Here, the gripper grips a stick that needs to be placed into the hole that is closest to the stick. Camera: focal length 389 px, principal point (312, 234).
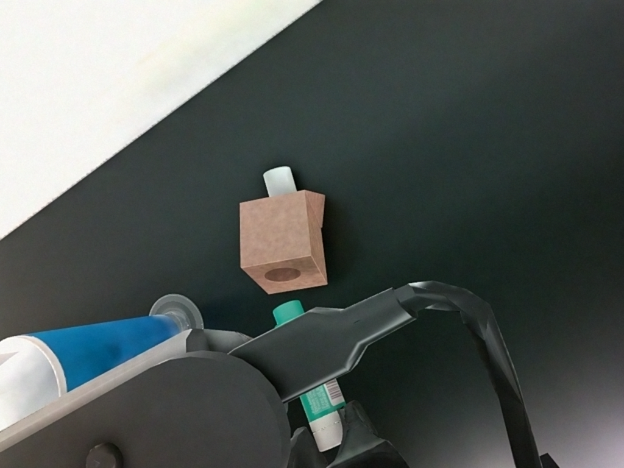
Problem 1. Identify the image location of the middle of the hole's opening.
(282, 274)
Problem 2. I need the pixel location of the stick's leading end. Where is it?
(286, 306)
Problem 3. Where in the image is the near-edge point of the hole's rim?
(282, 267)
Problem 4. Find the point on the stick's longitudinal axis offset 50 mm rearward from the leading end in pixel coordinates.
(323, 402)
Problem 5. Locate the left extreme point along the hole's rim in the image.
(264, 276)
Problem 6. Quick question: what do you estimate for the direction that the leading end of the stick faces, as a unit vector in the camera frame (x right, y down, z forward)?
[-0.38, -0.83, 0.40]
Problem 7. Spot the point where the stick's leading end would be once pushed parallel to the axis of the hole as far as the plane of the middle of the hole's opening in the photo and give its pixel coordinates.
(283, 264)
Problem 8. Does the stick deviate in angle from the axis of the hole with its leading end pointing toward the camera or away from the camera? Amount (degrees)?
toward, 1°
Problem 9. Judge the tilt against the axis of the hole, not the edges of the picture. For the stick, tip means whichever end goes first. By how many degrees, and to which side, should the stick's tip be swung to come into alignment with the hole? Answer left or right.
17 degrees, right
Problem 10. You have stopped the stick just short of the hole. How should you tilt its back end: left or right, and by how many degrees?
Left, 17°
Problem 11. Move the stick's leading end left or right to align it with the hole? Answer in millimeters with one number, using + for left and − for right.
0.8
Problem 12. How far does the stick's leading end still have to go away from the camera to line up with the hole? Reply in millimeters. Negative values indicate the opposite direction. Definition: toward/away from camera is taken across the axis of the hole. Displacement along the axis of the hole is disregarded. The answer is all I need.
15.2
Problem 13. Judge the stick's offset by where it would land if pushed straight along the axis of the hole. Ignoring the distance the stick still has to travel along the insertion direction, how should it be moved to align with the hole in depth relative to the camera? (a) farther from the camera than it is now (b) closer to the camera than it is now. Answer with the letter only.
a
